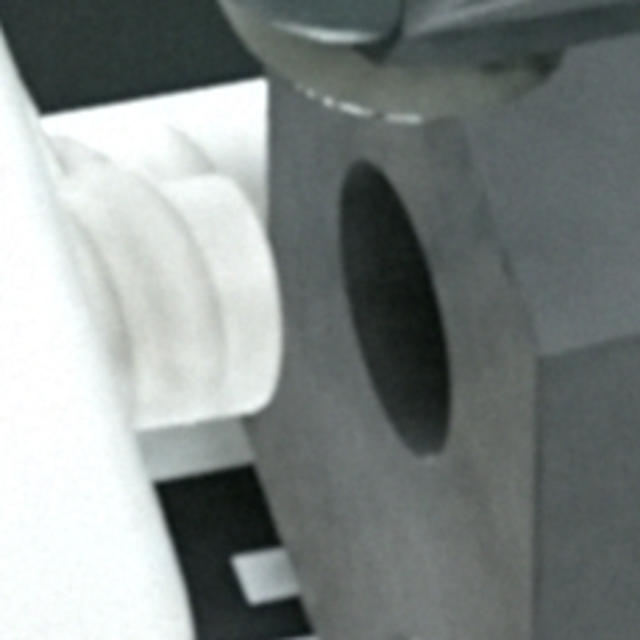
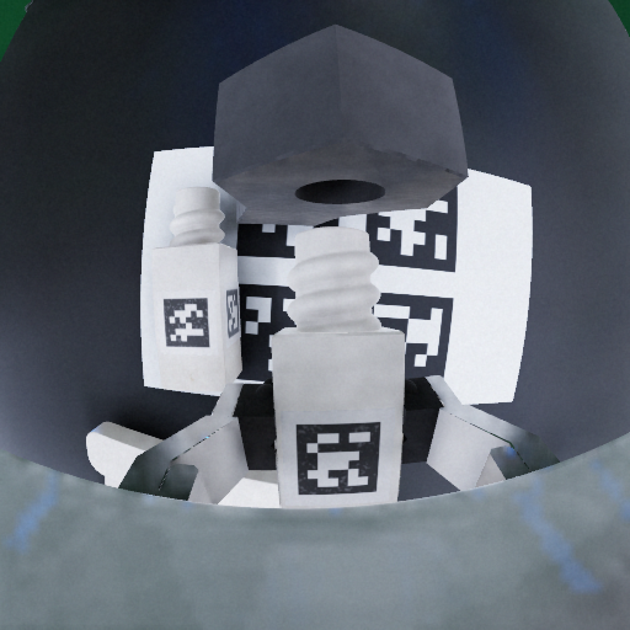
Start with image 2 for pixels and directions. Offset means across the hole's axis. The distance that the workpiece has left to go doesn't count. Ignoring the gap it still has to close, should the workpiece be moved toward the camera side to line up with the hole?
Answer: No

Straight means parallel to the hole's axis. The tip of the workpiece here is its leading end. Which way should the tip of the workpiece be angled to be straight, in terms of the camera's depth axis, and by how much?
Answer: Toward the camera, 6°

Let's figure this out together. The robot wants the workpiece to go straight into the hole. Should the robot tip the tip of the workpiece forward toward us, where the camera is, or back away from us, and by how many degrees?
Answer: Forward toward us, 6 degrees.

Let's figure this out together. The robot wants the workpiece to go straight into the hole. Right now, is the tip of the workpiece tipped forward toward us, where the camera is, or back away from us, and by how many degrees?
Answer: Back away from us, 6 degrees.

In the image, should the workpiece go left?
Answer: No
